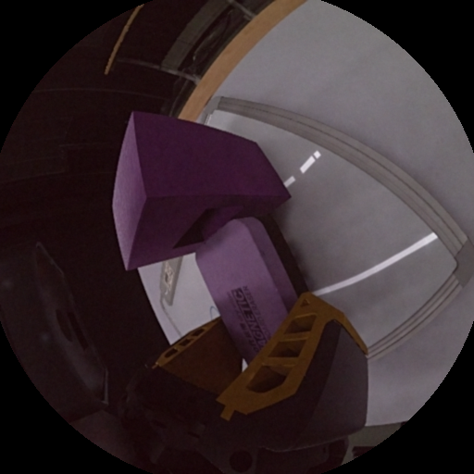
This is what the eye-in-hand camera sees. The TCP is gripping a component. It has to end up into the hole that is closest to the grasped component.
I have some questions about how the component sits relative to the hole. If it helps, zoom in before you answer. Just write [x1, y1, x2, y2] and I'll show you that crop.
[150, 160, 350, 360]
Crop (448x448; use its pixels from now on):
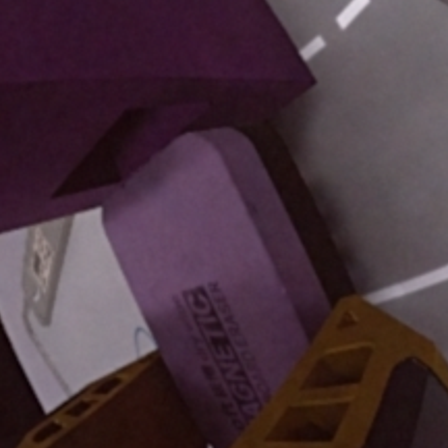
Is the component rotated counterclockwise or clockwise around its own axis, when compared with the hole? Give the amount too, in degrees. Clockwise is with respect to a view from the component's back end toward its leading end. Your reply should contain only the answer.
Clockwise, 1.9°
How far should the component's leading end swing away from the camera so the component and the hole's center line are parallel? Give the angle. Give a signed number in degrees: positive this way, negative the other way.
+0.1
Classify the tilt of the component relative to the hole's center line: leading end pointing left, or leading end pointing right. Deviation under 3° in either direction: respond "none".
none
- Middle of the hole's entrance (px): [123, 155]
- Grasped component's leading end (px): [173, 158]
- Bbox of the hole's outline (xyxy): [49, 102, 215, 199]
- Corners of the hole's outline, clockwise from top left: [126, 108], [215, 102], [121, 182], [49, 199]
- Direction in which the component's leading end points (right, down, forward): [-0.42, -0.89, 0.18]
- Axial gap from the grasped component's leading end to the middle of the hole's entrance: 7.4 mm
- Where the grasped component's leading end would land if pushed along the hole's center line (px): [162, 134]
